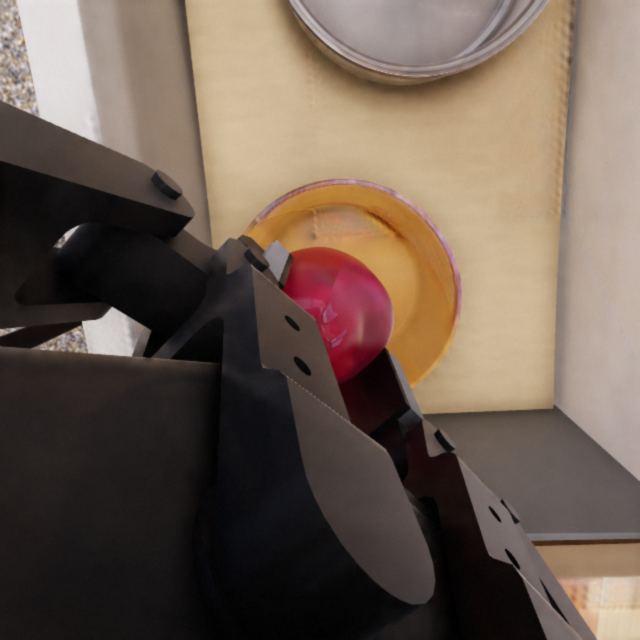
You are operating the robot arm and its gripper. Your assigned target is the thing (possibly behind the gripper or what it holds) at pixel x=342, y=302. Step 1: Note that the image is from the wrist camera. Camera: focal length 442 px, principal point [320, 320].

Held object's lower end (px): [318, 310]
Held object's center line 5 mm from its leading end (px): [316, 314]
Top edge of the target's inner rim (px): [344, 184]
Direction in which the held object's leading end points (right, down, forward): [0.13, -0.25, 0.96]
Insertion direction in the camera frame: [0.04, -0.25, 0.97]
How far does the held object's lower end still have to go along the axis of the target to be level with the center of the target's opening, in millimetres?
Unclear when looking along the axis: roughly 0 to 13 mm. A side view would settle it.
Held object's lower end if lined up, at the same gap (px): [342, 308]
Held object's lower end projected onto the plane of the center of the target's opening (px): [319, 304]
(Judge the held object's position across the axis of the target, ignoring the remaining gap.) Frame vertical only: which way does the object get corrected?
Toward the top
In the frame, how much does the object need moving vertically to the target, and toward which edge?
0.7 mm, toward the top edge
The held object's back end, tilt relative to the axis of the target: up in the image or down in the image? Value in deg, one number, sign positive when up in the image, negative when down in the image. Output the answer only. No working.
-0.2
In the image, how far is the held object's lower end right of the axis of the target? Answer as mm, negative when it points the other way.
-8.0
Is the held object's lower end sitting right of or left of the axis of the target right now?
Left
